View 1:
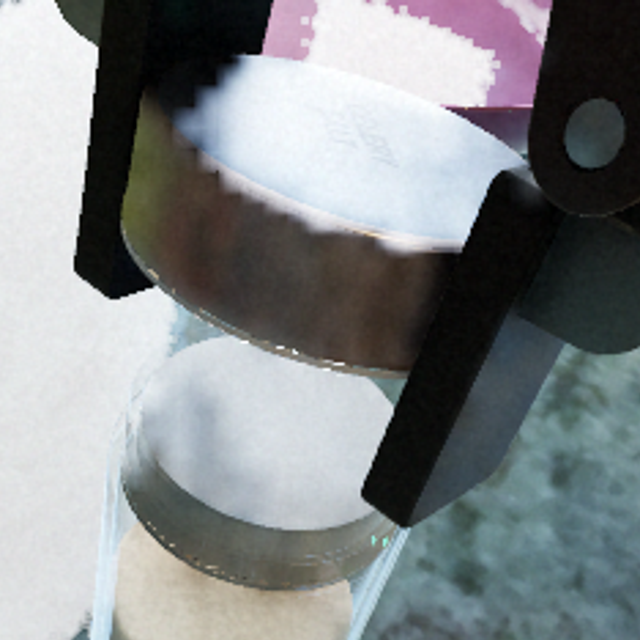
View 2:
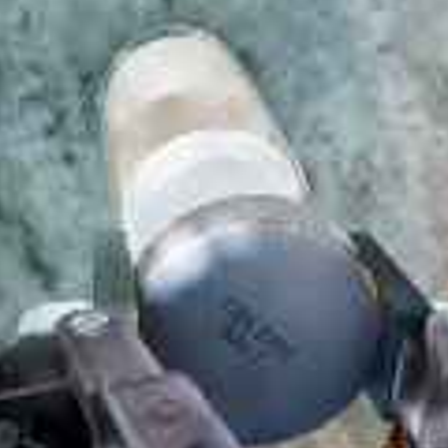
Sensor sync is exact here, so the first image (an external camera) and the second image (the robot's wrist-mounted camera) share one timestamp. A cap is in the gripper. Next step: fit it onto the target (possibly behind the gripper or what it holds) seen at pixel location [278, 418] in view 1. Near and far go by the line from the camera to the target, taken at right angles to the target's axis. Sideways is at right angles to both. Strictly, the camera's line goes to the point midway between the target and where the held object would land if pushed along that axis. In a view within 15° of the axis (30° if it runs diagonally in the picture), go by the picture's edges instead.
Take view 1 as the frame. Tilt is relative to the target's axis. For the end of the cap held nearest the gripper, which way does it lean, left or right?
right
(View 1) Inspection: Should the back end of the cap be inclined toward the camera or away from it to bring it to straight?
The back end should be inclined 10° toward the camera.
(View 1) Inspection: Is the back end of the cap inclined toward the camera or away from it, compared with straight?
The back end is inclined 10° away from the camera.
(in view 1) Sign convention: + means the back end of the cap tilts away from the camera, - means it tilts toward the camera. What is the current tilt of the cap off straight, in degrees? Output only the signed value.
+10
